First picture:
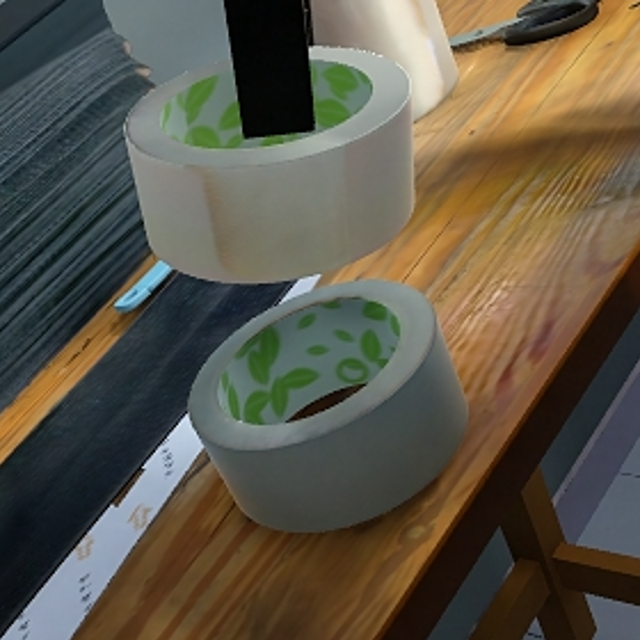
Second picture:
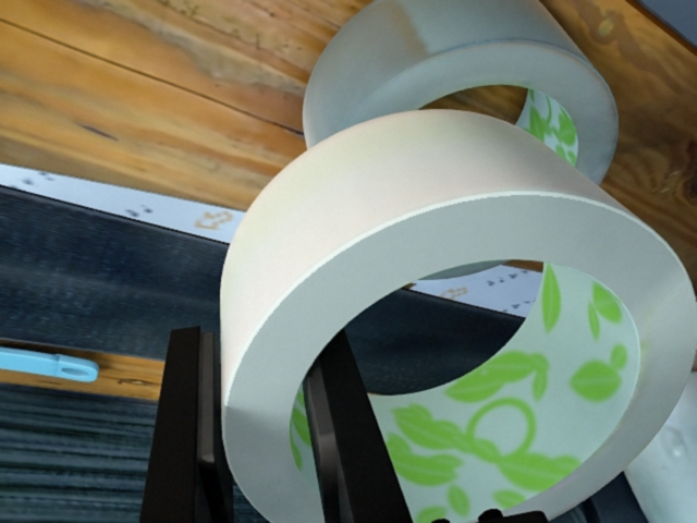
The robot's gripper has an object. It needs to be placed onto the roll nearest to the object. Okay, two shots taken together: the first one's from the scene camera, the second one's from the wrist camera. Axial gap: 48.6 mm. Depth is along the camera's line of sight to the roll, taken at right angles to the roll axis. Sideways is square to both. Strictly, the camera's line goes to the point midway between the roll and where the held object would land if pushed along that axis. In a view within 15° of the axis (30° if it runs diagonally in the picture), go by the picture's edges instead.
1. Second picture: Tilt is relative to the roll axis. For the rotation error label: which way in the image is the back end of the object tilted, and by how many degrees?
Right, 7°

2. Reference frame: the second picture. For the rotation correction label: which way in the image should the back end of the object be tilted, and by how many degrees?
Left, 7°

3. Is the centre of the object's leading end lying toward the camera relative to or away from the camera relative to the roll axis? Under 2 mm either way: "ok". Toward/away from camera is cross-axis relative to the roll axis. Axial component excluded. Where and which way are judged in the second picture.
toward

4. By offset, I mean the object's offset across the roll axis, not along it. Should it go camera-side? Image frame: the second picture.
No.

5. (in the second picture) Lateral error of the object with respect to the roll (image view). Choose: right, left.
Left

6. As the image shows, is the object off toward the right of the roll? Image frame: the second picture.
No

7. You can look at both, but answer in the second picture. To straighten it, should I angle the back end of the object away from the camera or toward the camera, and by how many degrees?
Away from the camera, 15 degrees

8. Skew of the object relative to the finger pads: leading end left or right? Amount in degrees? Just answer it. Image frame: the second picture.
right, 1 deg
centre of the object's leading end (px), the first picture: (277, 212)
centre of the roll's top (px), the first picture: (305, 359)
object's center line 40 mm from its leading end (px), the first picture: (266, 115)
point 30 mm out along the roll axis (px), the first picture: (276, 299)
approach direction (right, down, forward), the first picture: [0.45, 0.71, 0.54]
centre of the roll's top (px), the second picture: (468, 183)
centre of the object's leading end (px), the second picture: (412, 293)
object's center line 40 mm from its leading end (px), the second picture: (459, 394)
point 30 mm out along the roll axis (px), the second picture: (497, 246)
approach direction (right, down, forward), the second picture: [-0.17, -0.74, 0.65]
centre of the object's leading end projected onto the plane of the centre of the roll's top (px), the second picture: (377, 179)
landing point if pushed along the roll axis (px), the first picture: (322, 310)
